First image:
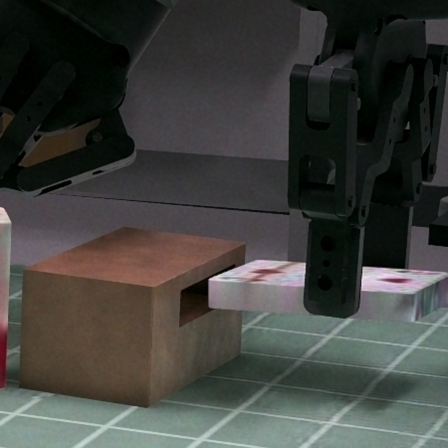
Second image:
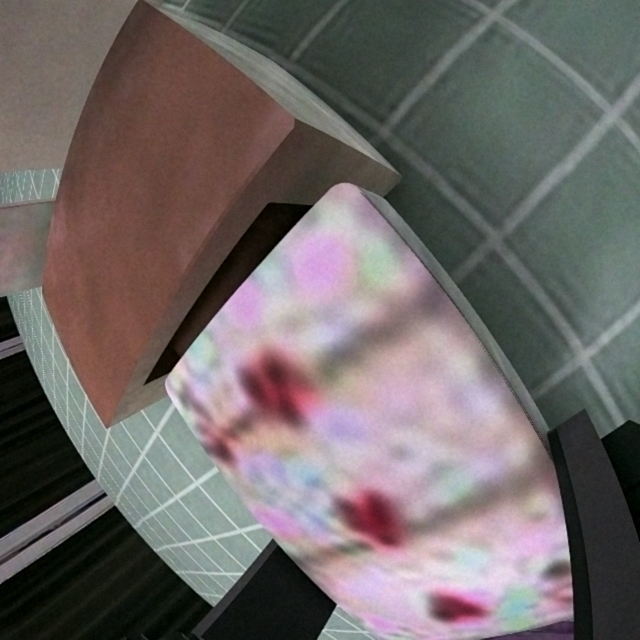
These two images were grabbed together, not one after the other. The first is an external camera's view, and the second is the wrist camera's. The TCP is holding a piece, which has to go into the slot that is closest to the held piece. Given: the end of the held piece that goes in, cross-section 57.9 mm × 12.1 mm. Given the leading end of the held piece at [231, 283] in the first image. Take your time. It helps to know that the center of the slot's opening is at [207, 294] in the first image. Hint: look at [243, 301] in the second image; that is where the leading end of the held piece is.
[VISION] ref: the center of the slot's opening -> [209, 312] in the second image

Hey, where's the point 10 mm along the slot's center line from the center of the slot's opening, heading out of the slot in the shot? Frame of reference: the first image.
[229, 297]
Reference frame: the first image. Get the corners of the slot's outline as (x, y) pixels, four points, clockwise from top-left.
[180, 290], [235, 263], [233, 299], [178, 327]
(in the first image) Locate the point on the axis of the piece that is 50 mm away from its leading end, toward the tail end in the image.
[343, 291]
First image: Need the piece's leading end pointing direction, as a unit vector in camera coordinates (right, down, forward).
[-0.91, -0.06, 0.41]
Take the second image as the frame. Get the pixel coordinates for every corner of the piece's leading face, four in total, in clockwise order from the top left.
[336, 173], [369, 189], [200, 367], [161, 383]
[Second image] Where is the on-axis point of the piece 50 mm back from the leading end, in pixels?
[406, 522]
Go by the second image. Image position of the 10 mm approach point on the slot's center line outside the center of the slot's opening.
[236, 349]
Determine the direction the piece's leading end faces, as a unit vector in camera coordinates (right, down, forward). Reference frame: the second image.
[-0.59, -0.80, 0.14]
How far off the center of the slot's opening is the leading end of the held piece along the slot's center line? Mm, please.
6 mm
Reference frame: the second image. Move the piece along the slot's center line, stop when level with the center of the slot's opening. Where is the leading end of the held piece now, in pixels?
[225, 277]
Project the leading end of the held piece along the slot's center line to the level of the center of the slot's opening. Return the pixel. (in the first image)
[219, 281]
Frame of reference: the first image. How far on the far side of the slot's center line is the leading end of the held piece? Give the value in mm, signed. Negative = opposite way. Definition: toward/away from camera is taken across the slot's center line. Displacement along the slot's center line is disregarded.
11
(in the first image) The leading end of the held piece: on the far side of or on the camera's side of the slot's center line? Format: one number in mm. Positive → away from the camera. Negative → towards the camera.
11
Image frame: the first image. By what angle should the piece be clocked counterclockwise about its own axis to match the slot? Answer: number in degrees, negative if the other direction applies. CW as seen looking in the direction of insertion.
2
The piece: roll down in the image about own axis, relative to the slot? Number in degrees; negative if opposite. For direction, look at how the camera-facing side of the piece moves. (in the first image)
-2
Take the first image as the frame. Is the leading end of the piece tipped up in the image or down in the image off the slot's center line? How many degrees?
down, 3°
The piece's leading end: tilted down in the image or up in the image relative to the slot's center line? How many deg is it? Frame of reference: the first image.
down, 3°
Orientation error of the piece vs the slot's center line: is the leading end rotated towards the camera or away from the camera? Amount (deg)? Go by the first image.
0°
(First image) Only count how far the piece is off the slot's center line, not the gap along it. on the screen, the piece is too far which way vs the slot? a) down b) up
b
